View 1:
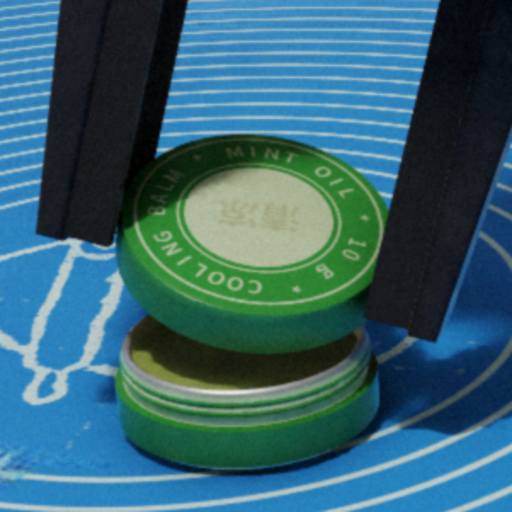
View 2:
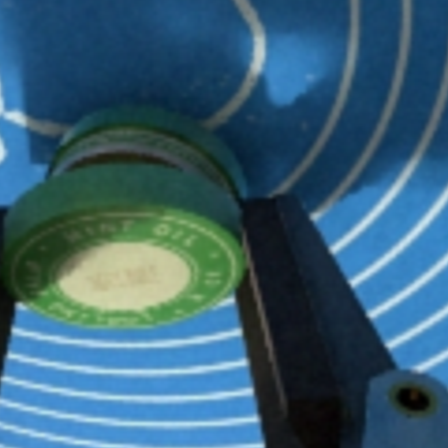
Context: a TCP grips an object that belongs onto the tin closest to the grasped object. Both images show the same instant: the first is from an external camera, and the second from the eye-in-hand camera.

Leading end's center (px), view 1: (254, 256)
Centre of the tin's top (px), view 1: (243, 336)
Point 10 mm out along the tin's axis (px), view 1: (240, 281)
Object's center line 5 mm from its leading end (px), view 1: (256, 234)
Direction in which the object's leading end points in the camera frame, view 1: [-0.12, 0.71, 0.69]
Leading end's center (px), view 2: (124, 234)
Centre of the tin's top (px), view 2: (135, 228)
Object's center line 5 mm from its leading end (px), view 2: (124, 258)
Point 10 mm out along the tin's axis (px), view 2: (124, 263)
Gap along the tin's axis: 11.0 mm
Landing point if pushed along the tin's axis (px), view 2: (136, 196)
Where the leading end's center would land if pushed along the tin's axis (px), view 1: (258, 316)

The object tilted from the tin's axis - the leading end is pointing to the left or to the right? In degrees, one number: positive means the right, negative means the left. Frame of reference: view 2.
-17

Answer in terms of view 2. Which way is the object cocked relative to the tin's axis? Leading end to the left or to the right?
Left

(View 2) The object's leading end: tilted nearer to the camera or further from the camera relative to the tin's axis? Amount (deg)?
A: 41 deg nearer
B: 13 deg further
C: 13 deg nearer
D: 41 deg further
C

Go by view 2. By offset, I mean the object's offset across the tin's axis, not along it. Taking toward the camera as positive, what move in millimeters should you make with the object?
-8.1 mm

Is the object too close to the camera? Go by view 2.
Yes.

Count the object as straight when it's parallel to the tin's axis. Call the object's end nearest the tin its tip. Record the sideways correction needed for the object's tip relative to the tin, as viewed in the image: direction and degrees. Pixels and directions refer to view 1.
Right, 8°

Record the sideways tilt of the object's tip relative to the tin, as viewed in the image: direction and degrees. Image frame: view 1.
Left, 8°
